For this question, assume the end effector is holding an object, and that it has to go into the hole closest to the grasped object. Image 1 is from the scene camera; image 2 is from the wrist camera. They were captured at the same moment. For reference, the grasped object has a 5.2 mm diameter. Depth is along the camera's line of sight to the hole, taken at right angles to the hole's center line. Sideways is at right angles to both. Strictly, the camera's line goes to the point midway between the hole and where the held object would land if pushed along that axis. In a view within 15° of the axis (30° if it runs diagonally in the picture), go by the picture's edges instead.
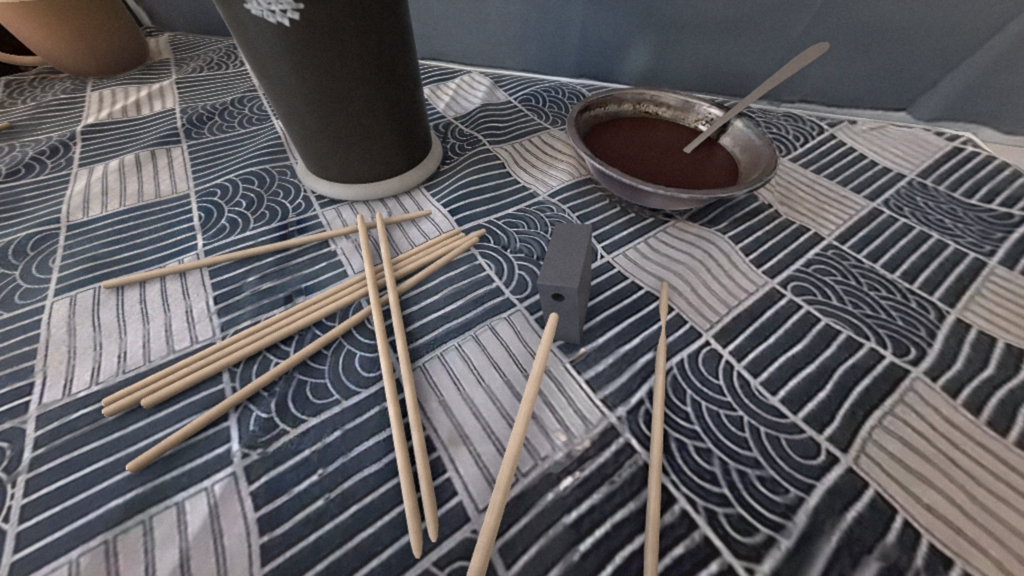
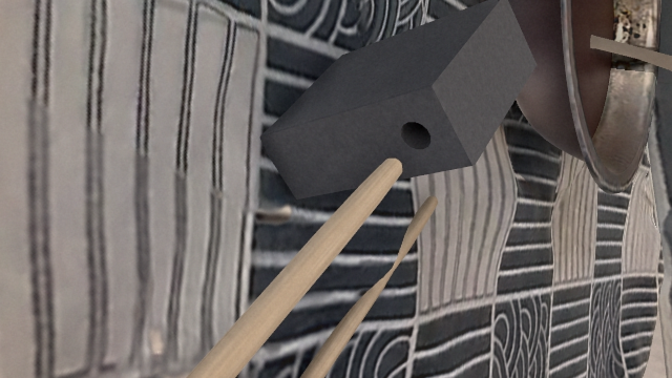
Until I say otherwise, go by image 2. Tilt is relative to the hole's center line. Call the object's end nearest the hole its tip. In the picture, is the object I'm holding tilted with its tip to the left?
No
